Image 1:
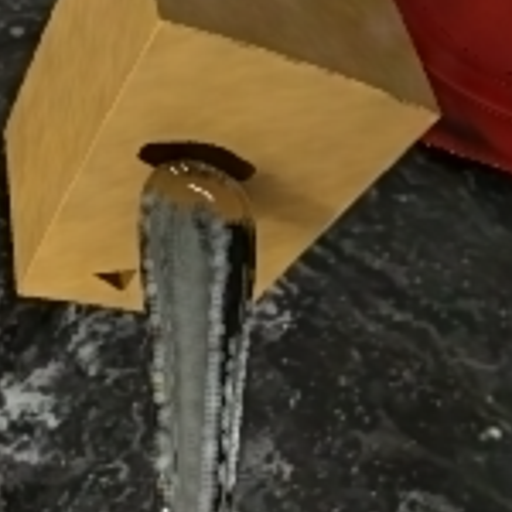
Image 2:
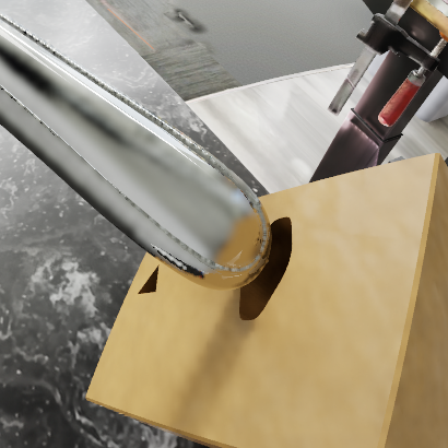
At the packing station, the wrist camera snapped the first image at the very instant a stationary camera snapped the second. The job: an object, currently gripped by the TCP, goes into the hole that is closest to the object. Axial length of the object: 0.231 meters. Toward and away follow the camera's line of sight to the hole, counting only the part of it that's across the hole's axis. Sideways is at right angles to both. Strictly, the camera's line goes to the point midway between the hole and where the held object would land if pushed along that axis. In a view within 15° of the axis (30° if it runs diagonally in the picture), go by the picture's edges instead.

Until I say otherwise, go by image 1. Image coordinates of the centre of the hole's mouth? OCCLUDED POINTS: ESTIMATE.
[197, 162]

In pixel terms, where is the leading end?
[197, 164]

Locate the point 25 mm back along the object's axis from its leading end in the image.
[198, 271]

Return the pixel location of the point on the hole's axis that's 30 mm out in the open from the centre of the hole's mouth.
[219, 281]

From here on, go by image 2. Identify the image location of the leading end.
[263, 263]

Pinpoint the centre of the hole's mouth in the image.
[265, 265]

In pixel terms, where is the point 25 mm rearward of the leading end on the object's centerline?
[155, 180]

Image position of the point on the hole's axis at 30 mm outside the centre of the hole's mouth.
[141, 165]

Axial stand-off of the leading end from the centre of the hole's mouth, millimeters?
0.8 mm

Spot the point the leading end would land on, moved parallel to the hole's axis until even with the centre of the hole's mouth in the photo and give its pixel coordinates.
[265, 265]

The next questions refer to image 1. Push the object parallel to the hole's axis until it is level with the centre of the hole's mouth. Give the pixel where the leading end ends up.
[196, 162]

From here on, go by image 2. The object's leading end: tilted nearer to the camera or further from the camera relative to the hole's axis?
nearer

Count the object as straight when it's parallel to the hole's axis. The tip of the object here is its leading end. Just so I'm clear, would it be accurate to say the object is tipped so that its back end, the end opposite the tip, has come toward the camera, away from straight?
No

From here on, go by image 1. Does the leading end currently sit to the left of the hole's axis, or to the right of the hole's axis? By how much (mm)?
0.1 mm left

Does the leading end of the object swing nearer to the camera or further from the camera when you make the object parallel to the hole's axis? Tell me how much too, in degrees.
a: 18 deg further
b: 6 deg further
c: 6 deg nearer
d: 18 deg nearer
b
